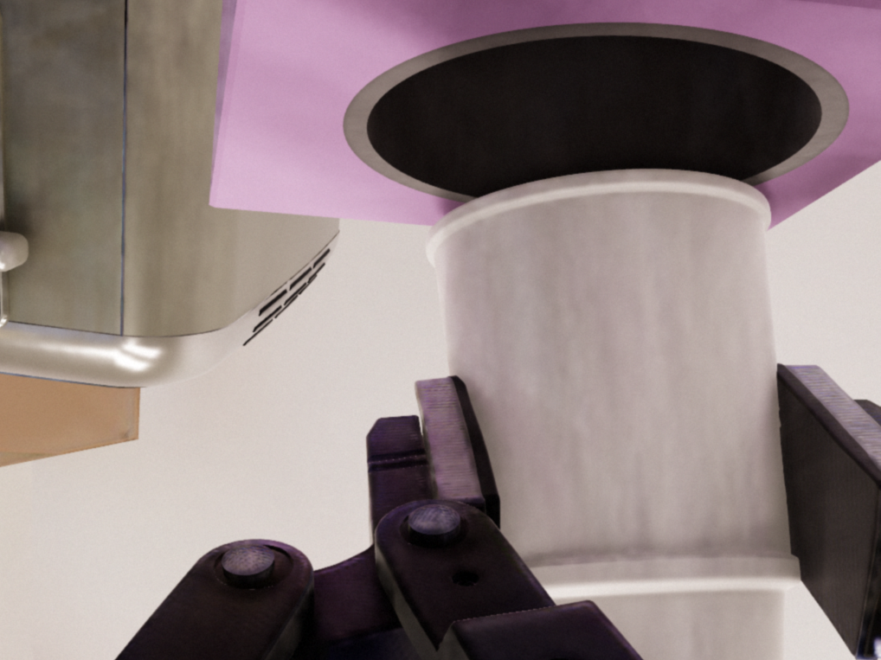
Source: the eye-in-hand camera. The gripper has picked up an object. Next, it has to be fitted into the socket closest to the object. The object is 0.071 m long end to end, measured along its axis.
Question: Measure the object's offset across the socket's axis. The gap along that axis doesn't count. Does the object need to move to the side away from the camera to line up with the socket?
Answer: No
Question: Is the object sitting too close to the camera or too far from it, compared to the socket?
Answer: Too far
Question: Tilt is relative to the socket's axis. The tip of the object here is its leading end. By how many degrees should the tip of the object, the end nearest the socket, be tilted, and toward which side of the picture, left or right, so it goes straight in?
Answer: 5° to the right
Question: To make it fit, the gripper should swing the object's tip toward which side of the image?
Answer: Right
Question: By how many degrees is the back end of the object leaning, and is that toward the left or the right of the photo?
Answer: 5°, toward the right.
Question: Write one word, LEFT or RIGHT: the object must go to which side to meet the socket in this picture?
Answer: LEFT
